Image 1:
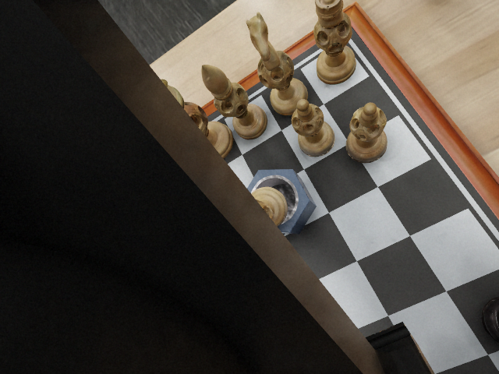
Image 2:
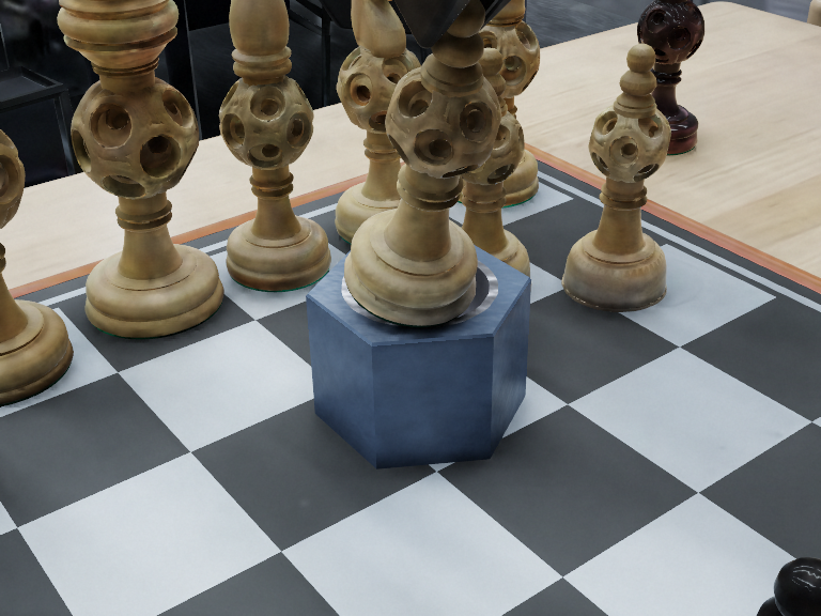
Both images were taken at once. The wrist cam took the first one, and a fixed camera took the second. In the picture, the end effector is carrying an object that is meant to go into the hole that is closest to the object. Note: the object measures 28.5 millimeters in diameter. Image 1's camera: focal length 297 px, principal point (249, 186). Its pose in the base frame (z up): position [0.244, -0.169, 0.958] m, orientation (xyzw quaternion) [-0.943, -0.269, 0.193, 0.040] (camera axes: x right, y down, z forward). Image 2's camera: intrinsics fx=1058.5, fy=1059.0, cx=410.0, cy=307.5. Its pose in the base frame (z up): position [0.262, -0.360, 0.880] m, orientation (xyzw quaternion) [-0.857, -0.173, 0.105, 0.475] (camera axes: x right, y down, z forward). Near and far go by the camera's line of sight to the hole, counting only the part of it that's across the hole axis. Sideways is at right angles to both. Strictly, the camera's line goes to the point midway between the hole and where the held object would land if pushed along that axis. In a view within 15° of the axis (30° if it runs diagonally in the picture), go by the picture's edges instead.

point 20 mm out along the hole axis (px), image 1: (265, 195)
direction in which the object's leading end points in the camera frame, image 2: [-0.14, 0.70, 0.70]
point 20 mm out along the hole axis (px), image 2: (418, 203)
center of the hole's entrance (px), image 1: (273, 199)
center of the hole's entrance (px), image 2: (419, 285)
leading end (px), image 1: (266, 207)
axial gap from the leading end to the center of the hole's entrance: 5.1 mm
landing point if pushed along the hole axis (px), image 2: (409, 300)
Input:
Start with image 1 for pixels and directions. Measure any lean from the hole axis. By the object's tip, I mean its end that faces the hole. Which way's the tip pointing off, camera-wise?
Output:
Away from the camera.
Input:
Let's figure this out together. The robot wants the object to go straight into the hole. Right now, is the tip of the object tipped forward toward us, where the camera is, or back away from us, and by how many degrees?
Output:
Back away from us, 12 degrees.
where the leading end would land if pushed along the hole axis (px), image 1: (269, 208)
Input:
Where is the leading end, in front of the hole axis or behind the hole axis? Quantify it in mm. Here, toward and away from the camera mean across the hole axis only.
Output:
0.3 mm behind
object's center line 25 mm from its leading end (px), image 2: (426, 189)
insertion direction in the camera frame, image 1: [0.34, 0.18, 0.92]
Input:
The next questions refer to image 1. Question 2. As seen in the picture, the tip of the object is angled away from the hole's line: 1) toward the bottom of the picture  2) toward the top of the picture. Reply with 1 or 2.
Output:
2
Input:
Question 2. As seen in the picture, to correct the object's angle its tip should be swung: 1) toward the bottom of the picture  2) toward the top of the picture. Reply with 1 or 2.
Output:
1
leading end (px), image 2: (409, 280)
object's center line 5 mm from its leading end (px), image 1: (265, 208)
